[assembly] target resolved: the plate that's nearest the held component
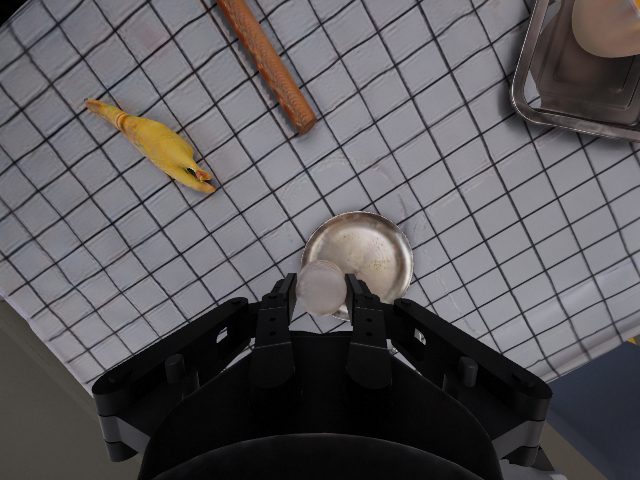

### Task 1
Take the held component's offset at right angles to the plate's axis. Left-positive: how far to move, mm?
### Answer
-38.3 mm

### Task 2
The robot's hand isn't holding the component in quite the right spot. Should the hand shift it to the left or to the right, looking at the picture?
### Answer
It should shift it to the right.

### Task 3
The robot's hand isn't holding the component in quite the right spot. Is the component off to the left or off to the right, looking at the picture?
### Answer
It's off to the left.

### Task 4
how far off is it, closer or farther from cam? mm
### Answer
closer, 25.8 mm
